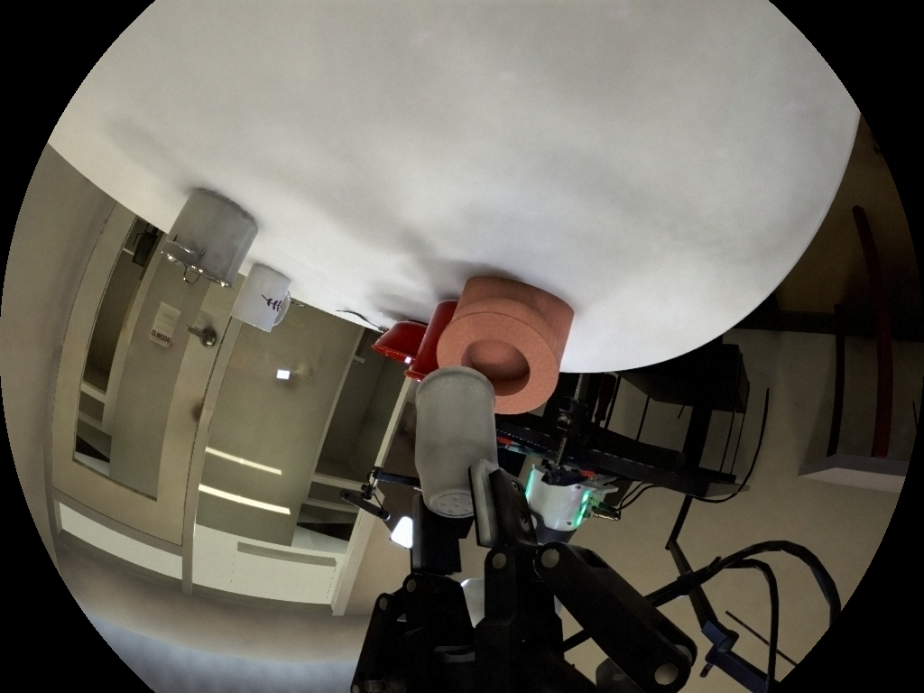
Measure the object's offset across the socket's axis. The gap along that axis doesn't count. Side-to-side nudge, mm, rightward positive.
14 mm

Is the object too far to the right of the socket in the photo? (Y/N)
N

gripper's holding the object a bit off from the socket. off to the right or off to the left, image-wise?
to the left

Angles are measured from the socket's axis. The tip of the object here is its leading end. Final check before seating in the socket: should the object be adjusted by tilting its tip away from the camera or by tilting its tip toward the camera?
It should be adjusted by tilting its tip 12° toward the camera.

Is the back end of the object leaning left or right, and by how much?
Right, 18°

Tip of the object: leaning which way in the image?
Left

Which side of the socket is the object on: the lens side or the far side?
the lens side

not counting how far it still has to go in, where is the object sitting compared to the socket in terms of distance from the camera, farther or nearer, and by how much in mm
nearer, 3 mm

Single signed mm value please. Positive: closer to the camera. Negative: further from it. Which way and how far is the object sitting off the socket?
3
